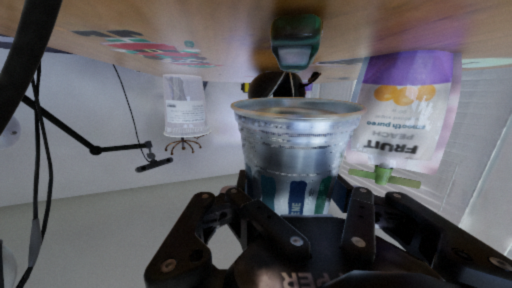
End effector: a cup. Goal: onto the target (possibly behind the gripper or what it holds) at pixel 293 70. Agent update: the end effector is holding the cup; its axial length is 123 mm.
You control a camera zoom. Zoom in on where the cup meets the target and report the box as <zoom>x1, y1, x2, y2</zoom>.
<zoom>180, 10, 400, 230</zoom>
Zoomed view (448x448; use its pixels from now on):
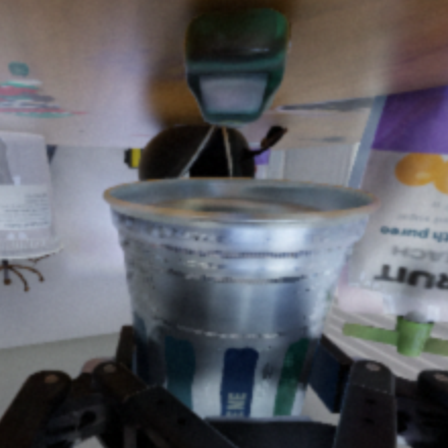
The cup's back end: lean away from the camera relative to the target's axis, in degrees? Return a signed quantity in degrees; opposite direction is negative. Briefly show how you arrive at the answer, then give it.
If it were straight, the cup would be seen about 93° from end-on
It's seen about 97° from end-on
Its back end leans 97 - 93 = 4° farther from the camera, so its leading end points closer to the camera
=> 4
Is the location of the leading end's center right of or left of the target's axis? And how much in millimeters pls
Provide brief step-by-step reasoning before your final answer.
Leading end at (231, 189), target at (231, 123)
Gap along the axis ≈ 21.2 mm
Pushed straight on, it lands at (236, 128)
Its miss has a component of 6.0 px right
Scale that way ≈ 3.0 px/mm
Offset = 6.0 / 3.0 = 2.0 mm
=> Right, 2.0 mm
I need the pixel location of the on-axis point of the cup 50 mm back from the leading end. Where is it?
(222, 308)
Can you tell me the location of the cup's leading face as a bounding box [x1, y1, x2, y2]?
[103, 176, 381, 214]
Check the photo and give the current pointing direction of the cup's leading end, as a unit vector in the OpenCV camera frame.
[0.00, -0.93, -0.36]
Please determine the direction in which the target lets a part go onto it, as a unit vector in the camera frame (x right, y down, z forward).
[0.02, -0.96, -0.29]
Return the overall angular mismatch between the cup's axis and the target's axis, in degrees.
4 degrees
